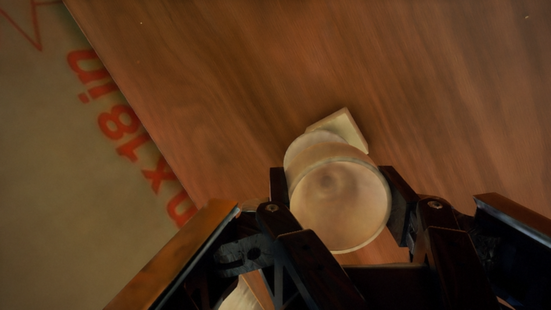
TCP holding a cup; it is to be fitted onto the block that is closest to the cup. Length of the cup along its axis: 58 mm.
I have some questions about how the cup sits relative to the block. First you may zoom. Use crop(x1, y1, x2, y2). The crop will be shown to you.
crop(250, 60, 420, 230)
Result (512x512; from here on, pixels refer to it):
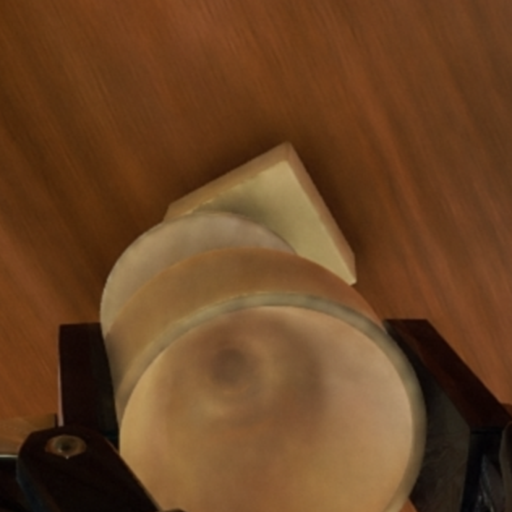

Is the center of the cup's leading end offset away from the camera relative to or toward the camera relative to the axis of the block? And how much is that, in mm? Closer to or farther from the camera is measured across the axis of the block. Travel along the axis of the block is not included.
Away, 9.6 mm

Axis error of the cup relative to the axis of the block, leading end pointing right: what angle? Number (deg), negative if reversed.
-13

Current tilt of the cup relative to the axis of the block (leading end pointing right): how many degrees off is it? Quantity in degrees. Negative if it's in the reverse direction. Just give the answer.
-13

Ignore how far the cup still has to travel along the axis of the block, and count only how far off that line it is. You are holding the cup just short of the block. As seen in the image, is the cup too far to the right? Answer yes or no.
No

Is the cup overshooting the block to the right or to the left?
left

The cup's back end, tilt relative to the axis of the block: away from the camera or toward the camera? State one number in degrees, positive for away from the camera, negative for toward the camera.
-7

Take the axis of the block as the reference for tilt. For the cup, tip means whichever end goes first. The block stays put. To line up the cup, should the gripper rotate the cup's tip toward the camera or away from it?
Rotate the tip 7° toward the camera.

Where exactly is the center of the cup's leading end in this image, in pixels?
(205, 312)

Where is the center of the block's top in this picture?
(256, 255)

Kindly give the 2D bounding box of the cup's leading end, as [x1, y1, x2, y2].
[100, 209, 310, 408]

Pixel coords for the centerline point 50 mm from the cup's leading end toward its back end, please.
(256, 423)

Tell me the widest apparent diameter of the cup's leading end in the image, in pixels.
213 px

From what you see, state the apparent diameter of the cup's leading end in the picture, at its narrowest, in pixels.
197 px

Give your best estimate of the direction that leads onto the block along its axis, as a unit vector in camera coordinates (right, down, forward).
[0.20, -0.39, 0.90]

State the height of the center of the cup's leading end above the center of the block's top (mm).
10.3 mm

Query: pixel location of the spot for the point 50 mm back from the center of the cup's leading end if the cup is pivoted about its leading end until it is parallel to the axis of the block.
(176, 447)

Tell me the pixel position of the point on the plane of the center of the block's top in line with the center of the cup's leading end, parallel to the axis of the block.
(209, 292)
